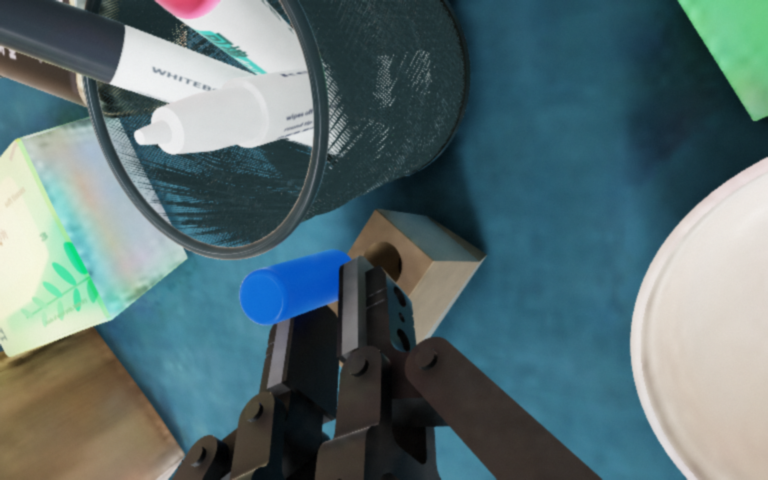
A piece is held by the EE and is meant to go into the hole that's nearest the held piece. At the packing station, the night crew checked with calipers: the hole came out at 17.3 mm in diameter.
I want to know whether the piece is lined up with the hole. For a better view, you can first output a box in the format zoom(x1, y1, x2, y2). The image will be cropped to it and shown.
zoom(90, 100, 430, 440)
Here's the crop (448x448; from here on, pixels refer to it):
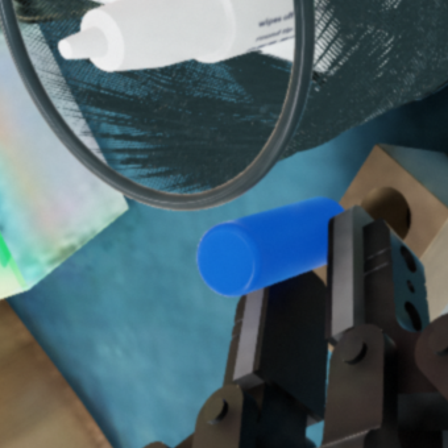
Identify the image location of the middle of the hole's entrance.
(383, 218)
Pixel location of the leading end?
(321, 230)
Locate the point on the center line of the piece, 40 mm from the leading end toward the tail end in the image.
(231, 259)
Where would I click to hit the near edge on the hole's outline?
(410, 217)
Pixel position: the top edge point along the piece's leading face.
(319, 196)
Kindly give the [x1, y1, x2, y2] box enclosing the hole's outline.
[358, 186, 410, 249]
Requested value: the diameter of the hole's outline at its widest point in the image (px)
64 px
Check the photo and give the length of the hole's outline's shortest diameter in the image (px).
52 px
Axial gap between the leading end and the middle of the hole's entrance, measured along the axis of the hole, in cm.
2.65 cm
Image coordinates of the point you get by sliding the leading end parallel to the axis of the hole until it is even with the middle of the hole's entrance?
(382, 228)
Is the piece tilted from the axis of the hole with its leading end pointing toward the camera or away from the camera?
Away
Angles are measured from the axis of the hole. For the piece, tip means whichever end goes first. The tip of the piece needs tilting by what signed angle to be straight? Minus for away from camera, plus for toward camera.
+13°
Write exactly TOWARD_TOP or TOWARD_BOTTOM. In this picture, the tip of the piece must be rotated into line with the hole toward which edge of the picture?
TOWARD_BOTTOM
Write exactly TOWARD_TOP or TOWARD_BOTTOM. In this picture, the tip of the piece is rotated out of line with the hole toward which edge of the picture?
TOWARD_TOP
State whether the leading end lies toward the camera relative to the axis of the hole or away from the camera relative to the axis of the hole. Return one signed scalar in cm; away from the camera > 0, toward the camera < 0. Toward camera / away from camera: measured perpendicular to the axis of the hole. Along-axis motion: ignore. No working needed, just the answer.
0.05
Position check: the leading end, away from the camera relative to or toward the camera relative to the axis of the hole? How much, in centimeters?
Away, 0.05 cm
